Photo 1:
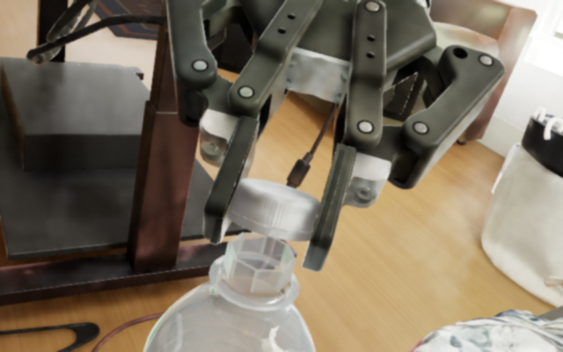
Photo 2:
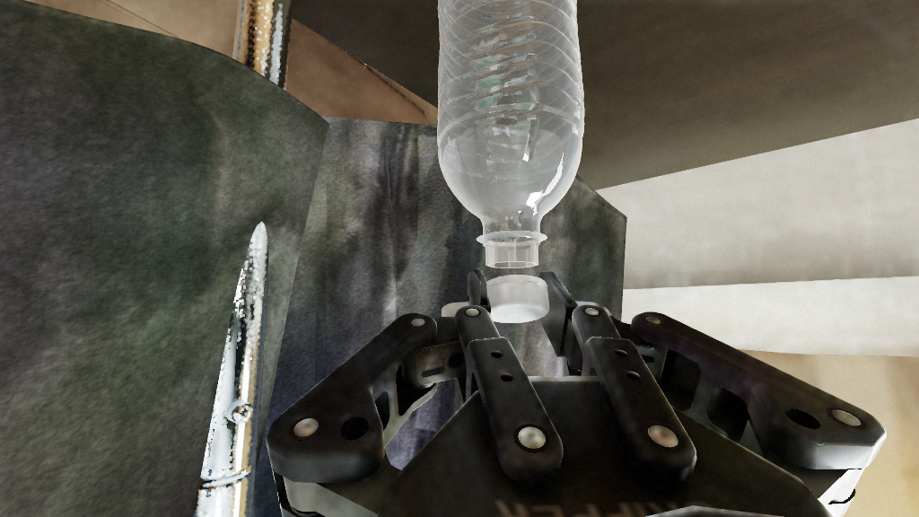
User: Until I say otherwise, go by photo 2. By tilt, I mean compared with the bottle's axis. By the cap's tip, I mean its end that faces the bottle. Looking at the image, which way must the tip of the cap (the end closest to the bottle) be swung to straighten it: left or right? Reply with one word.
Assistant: right
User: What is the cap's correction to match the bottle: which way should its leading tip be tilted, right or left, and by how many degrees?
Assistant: Right, 2.9 degrees
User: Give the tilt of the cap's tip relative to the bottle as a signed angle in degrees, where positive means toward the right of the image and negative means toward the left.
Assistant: -2.9°
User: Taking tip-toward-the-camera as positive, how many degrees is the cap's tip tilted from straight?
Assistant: -17.4 degrees
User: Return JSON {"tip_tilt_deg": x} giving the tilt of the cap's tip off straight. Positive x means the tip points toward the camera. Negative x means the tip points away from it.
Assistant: {"tip_tilt_deg": -17.4}
